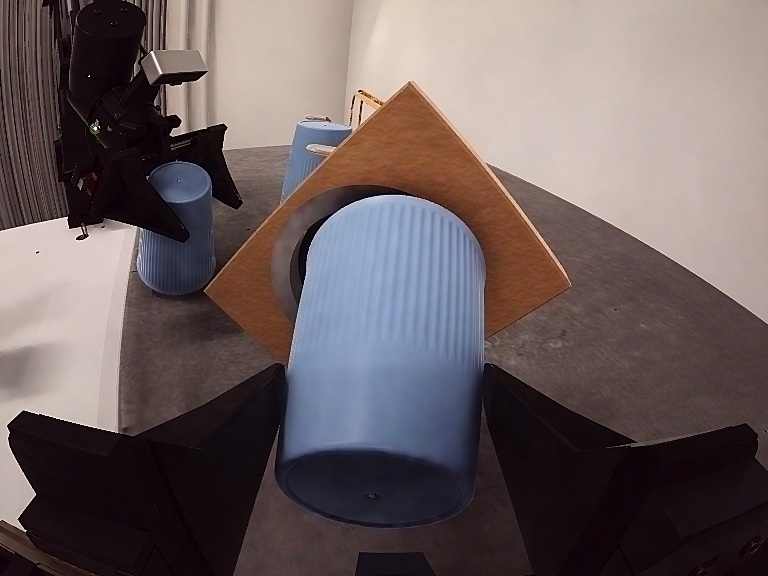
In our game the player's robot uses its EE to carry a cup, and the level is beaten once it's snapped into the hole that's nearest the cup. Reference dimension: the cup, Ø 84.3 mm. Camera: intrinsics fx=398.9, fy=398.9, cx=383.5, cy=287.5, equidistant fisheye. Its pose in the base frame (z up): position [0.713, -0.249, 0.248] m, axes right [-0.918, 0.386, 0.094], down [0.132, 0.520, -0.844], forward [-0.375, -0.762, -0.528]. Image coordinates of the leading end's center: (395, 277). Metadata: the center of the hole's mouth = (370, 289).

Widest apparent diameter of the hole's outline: 170 px
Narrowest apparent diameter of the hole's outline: 144 px
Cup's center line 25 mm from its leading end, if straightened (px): (387, 306)
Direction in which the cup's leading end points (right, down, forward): [0.08, -0.59, 0.80]
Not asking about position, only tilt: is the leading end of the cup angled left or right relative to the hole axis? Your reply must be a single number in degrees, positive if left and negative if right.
6
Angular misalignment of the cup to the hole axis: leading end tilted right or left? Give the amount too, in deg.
6 degrees left
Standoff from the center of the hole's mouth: 8 mm
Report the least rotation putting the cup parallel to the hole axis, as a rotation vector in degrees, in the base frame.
[4, -3, -5]
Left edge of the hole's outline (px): (290, 262)
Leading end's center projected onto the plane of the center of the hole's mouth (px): (397, 269)
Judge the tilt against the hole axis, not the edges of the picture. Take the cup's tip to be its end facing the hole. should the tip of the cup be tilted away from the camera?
yes
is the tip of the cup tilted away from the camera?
no
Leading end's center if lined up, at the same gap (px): (367, 297)
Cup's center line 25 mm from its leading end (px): (391, 311)
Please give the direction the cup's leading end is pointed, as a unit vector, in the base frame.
[-0.45, -0.89, 0.09]
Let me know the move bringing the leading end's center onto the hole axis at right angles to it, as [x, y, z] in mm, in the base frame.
[10.5, -6.6, -13.9]
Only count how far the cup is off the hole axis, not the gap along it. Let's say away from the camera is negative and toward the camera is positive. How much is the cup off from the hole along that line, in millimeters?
+16 mm
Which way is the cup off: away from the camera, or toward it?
toward
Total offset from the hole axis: 19 mm
